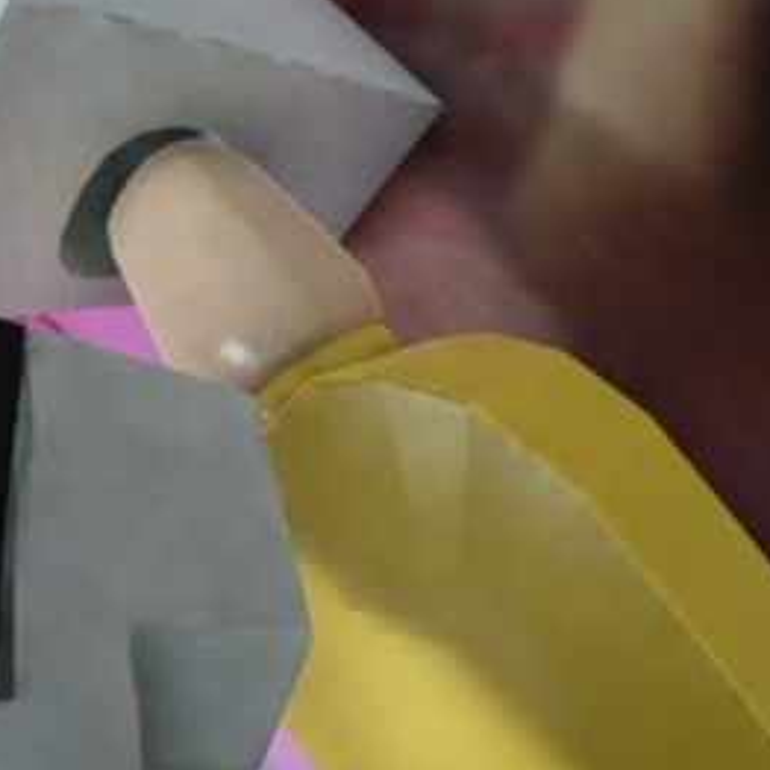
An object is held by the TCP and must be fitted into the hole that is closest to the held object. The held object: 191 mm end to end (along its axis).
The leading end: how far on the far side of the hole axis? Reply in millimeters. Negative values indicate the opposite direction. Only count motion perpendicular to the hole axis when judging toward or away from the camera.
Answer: -2.3

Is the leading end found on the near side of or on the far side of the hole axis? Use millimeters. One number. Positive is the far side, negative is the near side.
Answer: -2.3

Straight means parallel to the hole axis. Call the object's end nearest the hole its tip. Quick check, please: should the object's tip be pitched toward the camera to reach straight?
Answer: No

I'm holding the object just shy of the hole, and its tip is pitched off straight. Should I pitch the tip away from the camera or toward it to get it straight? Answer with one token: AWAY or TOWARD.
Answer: AWAY

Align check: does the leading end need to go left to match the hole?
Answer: Yes

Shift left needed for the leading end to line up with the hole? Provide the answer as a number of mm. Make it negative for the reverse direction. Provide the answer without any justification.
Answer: 4.0

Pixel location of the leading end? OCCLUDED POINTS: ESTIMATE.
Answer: [164, 186]

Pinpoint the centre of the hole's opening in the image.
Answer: [144, 206]

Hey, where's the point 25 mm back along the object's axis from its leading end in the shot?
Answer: [261, 321]

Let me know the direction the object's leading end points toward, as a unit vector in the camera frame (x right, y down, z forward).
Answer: [-0.59, -0.77, 0.25]

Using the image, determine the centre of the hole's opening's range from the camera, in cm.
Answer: 11.6 cm

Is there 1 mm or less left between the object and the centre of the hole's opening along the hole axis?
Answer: Yes

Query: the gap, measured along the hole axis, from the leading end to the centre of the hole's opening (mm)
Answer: 0.8 mm

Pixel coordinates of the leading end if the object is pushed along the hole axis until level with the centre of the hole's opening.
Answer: [161, 182]

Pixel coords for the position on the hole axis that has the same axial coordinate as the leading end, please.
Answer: [147, 210]
